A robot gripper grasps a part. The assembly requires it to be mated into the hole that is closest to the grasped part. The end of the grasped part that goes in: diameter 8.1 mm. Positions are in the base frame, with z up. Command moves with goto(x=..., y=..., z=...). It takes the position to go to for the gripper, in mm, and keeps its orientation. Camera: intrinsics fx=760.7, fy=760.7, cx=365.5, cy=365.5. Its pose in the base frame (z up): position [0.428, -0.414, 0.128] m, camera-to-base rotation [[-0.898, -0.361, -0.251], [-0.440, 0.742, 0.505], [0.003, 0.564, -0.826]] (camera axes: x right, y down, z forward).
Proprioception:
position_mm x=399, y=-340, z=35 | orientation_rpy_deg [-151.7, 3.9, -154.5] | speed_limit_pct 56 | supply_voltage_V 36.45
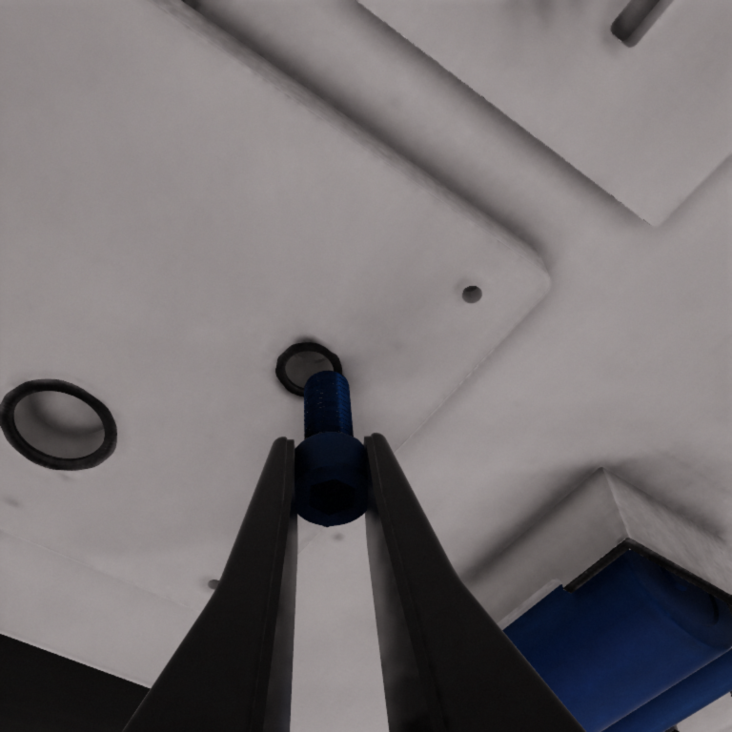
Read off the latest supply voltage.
36.45 V
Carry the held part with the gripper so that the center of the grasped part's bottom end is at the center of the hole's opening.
goto(x=403, y=-341, z=33)
